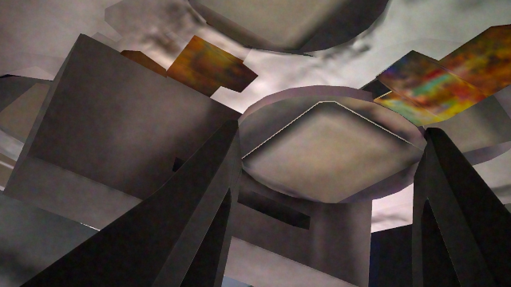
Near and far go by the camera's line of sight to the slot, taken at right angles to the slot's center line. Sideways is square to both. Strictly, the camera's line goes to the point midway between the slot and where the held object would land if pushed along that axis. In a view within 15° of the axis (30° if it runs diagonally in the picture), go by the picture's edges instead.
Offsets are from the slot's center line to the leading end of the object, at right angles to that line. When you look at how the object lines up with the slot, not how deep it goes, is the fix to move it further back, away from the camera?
No

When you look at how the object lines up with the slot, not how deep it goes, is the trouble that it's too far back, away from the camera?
Yes

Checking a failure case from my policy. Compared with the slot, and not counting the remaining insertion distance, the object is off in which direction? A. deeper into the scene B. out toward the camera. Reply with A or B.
A
